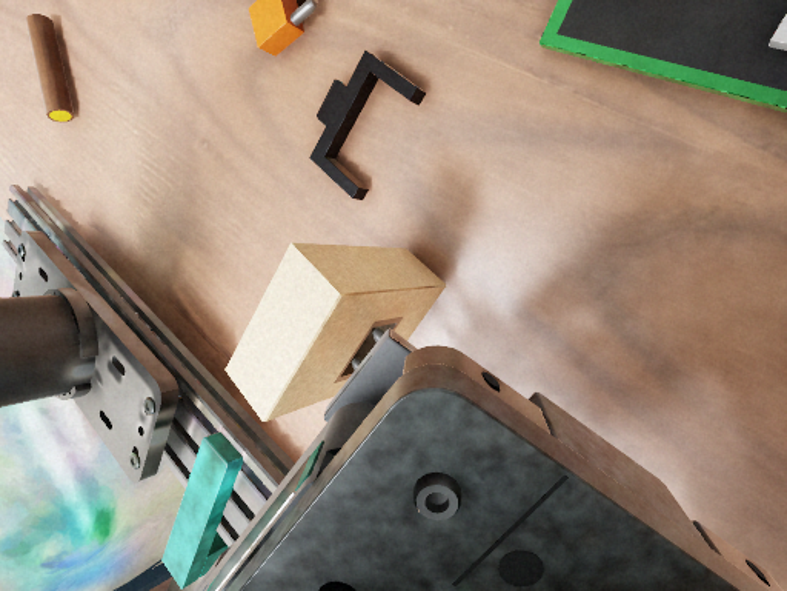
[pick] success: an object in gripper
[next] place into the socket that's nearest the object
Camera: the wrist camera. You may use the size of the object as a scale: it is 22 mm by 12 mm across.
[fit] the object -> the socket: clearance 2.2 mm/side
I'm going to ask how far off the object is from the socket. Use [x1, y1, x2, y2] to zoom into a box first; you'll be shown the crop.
[300, 280, 460, 440]
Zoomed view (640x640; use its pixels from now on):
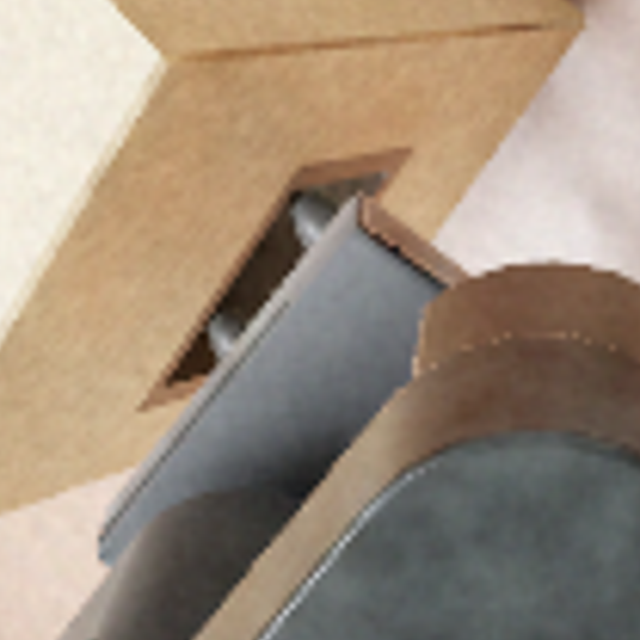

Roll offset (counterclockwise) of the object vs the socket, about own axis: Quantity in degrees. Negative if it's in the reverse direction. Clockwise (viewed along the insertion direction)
-6

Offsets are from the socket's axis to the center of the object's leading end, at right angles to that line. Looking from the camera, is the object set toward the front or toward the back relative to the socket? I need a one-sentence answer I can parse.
It is set toward the front.

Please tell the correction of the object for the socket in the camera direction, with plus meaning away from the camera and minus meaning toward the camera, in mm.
+9 mm
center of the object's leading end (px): (261, 262)
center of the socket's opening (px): (277, 278)
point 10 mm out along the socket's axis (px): (344, 349)
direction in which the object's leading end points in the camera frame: [-0.65, -0.63, 0.43]
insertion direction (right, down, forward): [-0.66, -0.64, 0.40]
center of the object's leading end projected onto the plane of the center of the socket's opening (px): (253, 253)
